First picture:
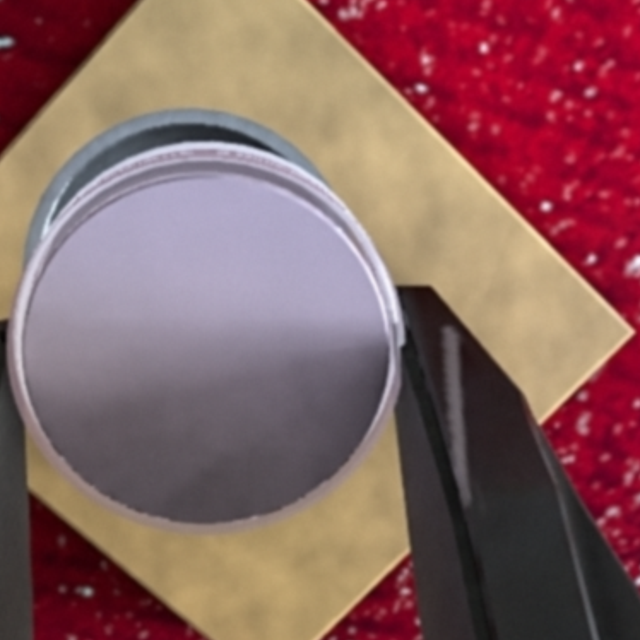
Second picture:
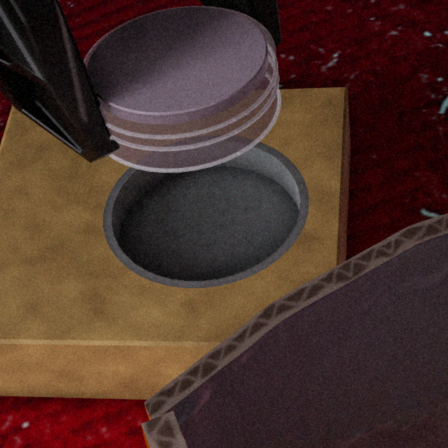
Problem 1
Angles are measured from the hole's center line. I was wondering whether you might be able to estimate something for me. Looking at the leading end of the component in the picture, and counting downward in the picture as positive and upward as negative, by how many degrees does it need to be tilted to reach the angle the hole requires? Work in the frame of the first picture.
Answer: +4°
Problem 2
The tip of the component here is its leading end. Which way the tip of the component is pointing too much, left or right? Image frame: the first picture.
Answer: It points too much to the right.
